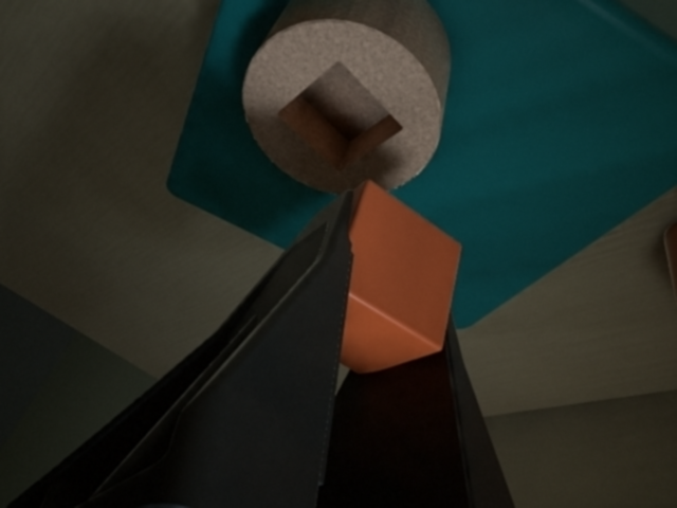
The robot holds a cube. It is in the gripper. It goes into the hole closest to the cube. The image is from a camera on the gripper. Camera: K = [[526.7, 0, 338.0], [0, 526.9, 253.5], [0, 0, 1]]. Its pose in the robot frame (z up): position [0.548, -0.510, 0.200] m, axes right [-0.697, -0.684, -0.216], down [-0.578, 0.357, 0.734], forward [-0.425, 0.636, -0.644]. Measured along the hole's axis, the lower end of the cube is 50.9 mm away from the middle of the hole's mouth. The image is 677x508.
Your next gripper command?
Tilt the cube's tail end 2° right and 6° to the near side, pivoting on its leading end. Roll it 9° clockwise, as seen from its tail end. Move the cube 21 mm left and 7 mm to the far side. Then guide it straight in.
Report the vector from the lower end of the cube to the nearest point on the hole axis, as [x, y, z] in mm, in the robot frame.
[13.5, 17.5, 0.0]
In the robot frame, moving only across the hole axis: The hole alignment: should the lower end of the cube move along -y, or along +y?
+y
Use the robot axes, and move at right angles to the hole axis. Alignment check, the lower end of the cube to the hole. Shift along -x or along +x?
+x
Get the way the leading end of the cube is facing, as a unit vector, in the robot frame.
[0.02, -0.11, -0.99]
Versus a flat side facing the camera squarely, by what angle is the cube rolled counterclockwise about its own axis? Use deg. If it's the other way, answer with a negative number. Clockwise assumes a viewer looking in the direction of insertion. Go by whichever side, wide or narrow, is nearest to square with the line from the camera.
-27
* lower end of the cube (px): (379, 236)
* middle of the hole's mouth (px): (338, 121)
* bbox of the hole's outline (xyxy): [276, 59, 404, 172]
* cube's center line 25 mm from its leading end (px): (354, 319)
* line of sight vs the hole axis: 37°
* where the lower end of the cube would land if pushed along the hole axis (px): (406, 121)
